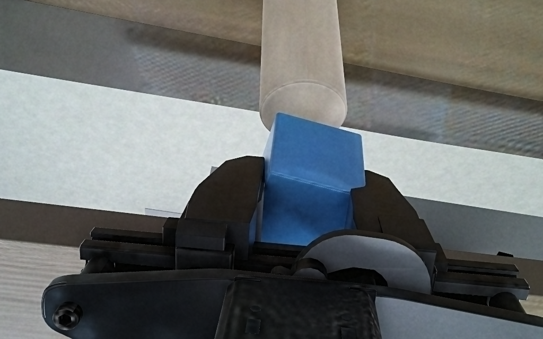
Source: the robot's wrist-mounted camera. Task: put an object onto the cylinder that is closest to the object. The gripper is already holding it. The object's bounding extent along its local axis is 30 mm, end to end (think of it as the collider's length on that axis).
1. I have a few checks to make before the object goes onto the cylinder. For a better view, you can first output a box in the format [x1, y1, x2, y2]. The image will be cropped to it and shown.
[150, 0, 420, 270]
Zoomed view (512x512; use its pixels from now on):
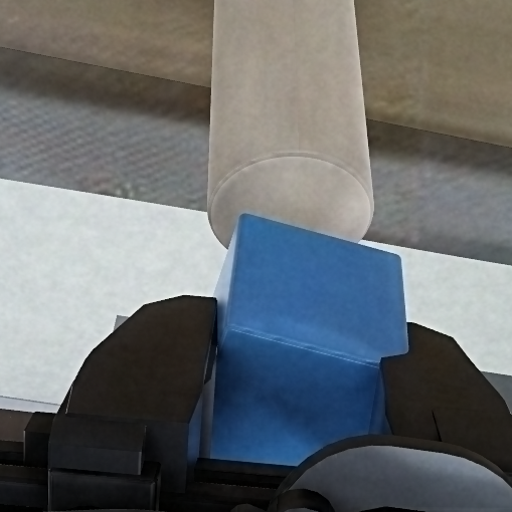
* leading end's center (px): x=296, y=300
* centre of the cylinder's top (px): x=290, y=216
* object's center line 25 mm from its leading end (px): x=291, y=399
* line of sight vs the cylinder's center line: 45°
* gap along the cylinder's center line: 20 mm
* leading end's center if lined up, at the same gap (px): x=293, y=300
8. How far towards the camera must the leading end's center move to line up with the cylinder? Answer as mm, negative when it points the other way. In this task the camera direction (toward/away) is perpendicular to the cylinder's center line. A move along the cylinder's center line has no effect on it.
0
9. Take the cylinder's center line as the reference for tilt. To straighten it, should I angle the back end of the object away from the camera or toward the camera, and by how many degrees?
Away from the camera, 14 degrees
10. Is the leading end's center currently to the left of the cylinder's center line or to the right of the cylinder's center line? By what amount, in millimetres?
0 mm
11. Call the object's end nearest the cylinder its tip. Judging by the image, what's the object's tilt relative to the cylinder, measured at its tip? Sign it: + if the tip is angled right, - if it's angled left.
3°
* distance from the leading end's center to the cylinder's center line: 0 mm
